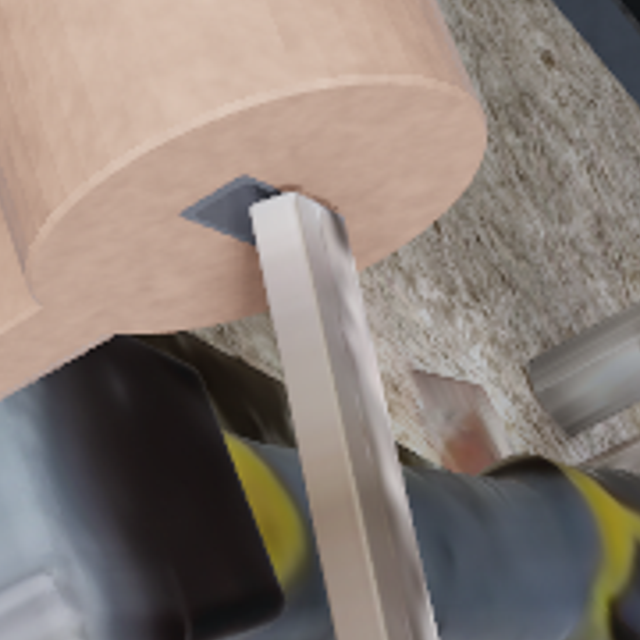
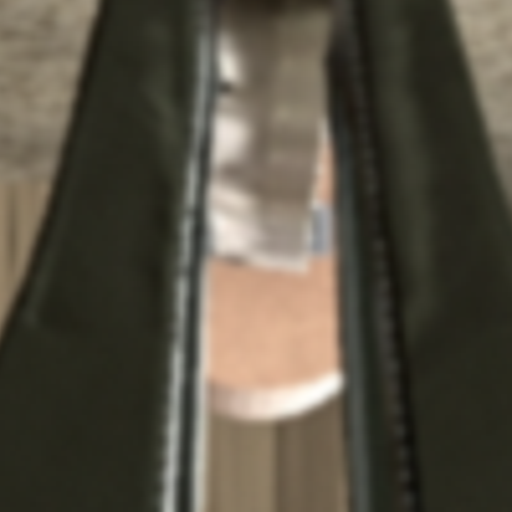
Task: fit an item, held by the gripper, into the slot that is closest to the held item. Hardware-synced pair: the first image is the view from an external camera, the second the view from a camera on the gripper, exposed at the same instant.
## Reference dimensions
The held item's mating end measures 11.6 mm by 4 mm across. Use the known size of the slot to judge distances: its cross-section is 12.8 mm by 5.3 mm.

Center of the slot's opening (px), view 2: (265, 229)

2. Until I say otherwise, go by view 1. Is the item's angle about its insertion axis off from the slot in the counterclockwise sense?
No.

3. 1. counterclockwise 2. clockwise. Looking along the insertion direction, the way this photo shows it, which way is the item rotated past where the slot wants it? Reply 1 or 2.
2

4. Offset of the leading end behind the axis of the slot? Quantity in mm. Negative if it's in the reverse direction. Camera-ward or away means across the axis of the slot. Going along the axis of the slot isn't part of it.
-0.8
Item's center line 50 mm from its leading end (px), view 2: (266, 72)
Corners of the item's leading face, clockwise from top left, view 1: (245, 196), (292, 180), (345, 214), (299, 229)
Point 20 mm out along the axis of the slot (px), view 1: (349, 445)
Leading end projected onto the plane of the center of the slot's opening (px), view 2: (261, 253)
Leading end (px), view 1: (296, 205)
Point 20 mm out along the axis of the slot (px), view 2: (269, 197)
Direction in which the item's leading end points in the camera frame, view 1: [-0.20, -0.92, 0.33]
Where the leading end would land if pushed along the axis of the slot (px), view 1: (294, 199)

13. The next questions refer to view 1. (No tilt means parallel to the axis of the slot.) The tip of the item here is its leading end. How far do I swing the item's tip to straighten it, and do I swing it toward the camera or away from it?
5°, away from the camera
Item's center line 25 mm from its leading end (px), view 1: (362, 516)
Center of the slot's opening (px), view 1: (262, 216)
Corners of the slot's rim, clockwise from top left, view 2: (211, 207), (318, 207), (319, 251), (210, 251)

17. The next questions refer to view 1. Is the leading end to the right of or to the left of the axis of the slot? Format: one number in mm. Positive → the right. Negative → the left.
2.7

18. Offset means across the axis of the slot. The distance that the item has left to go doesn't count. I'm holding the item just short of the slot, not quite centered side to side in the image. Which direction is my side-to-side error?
Rightward.

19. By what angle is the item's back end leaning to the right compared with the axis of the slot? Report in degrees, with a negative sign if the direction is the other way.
-8

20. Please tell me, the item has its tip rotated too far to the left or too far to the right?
Too far to the right.
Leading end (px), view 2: (262, 252)

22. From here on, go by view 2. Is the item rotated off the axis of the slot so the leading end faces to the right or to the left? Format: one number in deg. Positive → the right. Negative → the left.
1
